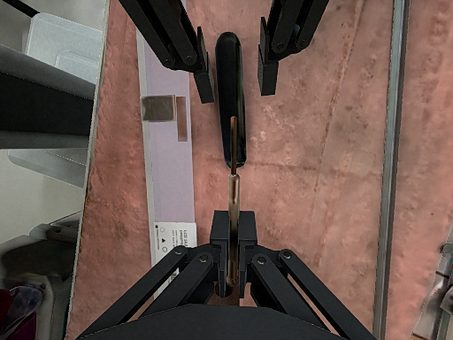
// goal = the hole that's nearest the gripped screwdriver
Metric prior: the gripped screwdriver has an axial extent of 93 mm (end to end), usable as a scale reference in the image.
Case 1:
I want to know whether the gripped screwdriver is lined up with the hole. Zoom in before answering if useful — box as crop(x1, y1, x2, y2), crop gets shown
crop(180, 220, 280, 320)
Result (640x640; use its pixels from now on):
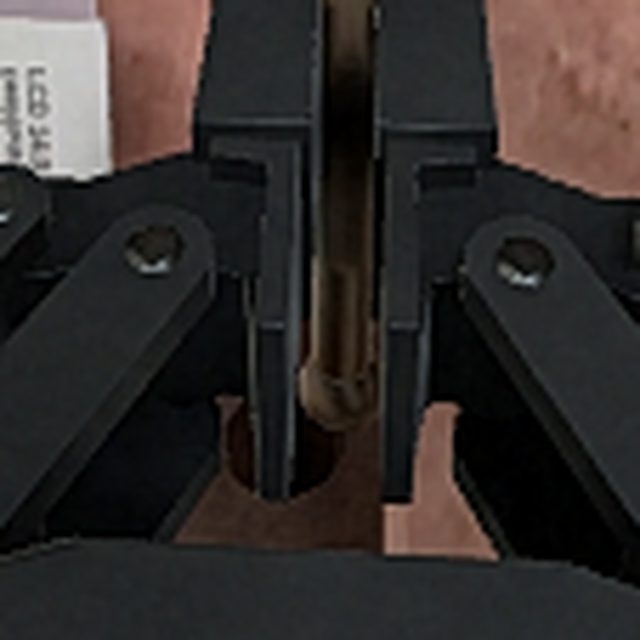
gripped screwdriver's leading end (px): (343, 395)
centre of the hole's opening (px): (283, 439)
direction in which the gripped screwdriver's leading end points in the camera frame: [0.01, 0.90, 0.43]
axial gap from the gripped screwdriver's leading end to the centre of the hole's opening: 5.7 mm
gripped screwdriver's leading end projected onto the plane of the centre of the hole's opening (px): (347, 439)

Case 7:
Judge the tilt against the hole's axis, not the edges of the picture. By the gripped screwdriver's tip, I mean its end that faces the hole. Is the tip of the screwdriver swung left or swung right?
It's swung left.

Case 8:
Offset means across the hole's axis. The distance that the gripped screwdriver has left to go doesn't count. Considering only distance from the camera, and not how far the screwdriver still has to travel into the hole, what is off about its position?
It is too close to the camera

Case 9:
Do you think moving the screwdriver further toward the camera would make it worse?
Yes

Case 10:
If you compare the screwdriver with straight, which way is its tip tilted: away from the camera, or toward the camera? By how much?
Away from the camera, 3 degrees

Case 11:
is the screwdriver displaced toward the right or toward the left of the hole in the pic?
toward the right

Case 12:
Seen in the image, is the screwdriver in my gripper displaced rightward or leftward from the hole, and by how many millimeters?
Rightward, 5.9 mm
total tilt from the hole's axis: 5 degrees
